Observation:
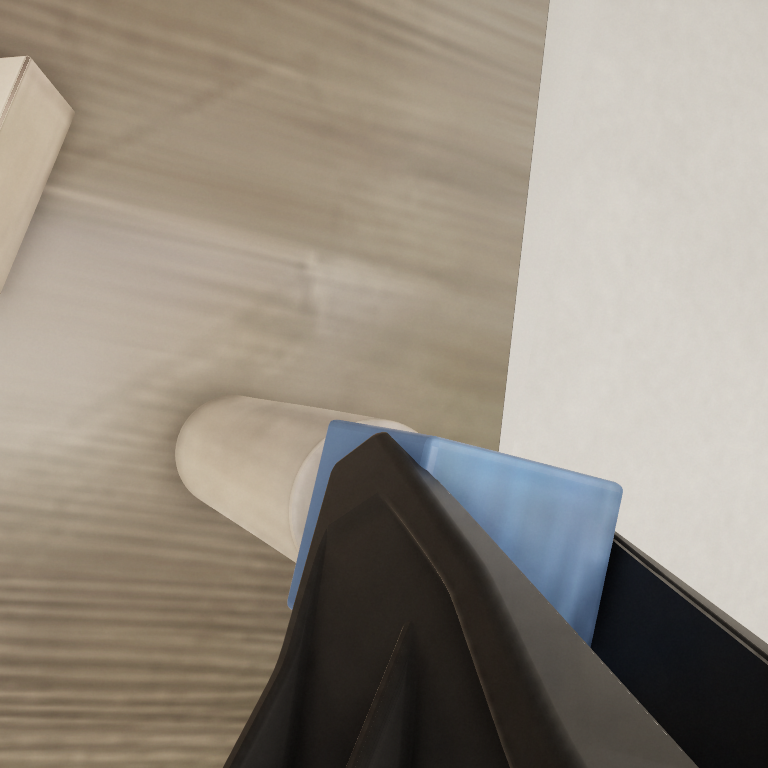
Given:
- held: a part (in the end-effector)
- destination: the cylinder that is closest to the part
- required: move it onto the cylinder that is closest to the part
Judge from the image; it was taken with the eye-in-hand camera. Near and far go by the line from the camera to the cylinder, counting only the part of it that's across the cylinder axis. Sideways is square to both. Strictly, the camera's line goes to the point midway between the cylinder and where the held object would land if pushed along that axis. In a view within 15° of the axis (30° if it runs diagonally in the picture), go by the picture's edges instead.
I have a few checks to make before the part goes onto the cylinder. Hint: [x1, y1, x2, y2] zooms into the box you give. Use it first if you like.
[200, 310, 590, 700]
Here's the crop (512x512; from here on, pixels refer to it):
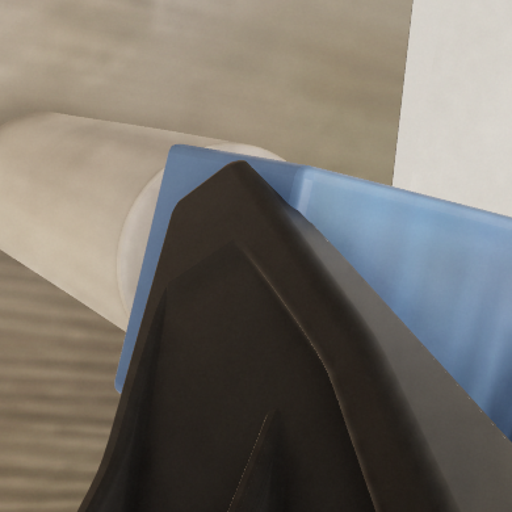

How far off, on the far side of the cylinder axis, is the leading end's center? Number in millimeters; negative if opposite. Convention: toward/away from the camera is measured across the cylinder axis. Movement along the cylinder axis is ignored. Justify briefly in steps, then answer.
Leading end at (258, 287), cylinder at (228, 257)
Gap along the axis ≈ 17.6 mm
Pushed straight on, it lands at (196, 261)
Its miss has a component of 28.1 px towards the camera
Scale that way ≈ 7.02 px/mm
Offset = 28.1 / 7.02 = 4.0 mm
=> -4.0

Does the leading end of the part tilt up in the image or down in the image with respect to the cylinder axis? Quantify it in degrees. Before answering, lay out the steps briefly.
Leading end at (258, 287)
10 mm back along its center line: (302, 304)
If it were straight, that would be at (300, 304)
The difference has a component of 1.1 px up in the image
At about 9.63 px/mm, that's 1.1 / 9.63 = 0.1 mm
Its tail end leans asin(0.1 / 10) = 1° that way, so its leading end points down in the image
=> 1° down

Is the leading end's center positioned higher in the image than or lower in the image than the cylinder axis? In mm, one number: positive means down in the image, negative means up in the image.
2.0

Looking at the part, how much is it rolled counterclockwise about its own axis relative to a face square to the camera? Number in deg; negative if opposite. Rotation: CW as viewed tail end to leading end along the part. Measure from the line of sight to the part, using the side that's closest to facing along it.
9

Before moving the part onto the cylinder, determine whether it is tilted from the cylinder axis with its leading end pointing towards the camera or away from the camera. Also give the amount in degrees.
1° towards

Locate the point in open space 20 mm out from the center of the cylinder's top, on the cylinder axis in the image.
(303, 285)

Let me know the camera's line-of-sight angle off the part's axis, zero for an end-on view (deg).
30

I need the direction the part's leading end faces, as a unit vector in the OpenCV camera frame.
[-0.45, -0.03, 0.89]

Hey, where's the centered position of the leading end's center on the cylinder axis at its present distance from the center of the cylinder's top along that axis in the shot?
(293, 281)
